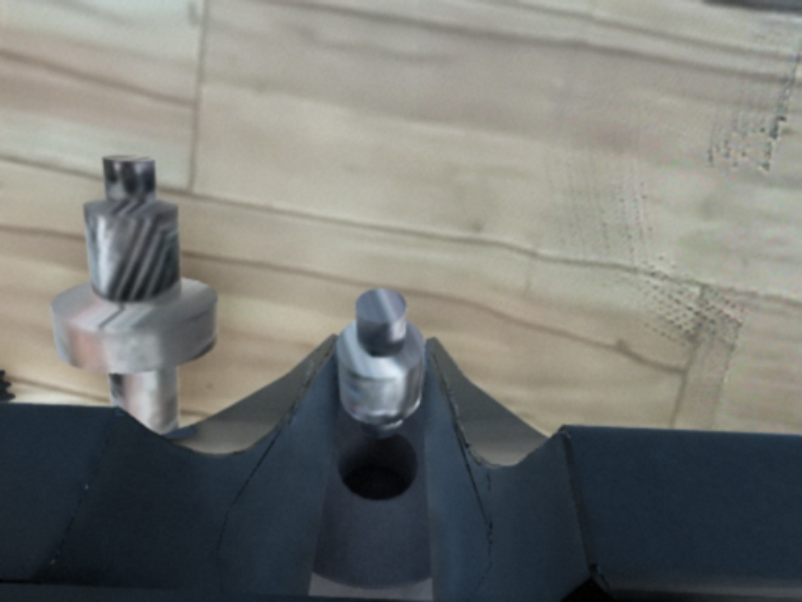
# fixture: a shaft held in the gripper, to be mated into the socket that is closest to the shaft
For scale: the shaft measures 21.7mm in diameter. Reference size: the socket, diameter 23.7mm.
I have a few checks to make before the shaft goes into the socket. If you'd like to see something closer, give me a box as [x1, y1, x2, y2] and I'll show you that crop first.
[200, 200, 500, 500]
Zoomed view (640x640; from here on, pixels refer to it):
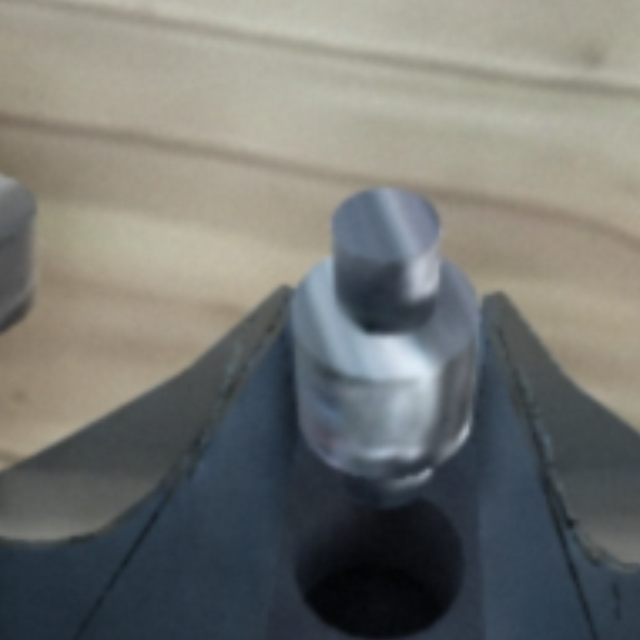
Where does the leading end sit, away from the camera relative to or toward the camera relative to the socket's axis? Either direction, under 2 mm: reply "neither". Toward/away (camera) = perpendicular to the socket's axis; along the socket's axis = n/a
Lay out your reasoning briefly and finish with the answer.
Leading end at [385, 467], socket at [379, 559]
Gap along the axis ≈ 14.9 mm
Pushed straight in, it lands at [378, 528]
Its miss has a component of 30.1 px away from the camera
Scale that way ≈ 6.35 px/mm
Offset = 30.1 / 6.35 = 4.7 mm
Final answer: Away
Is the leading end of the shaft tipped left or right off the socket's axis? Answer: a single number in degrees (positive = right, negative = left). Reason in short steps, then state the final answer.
Leading end at [385, 467]
30 mm back along its center line: [385, 307]
If it were straight, that would be at [400, 316]
The difference has a component of 16.0 px left
At about 8.64 px/mm, that's 16.0 / 8.64 = 1.9 mm
Its tail end leans asin(1.9 / 30) = 4° that way, so its leading end points right
Final answer: 4
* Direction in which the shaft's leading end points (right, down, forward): [-0.03, 0.76, 0.65]
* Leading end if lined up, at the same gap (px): [385, 498]
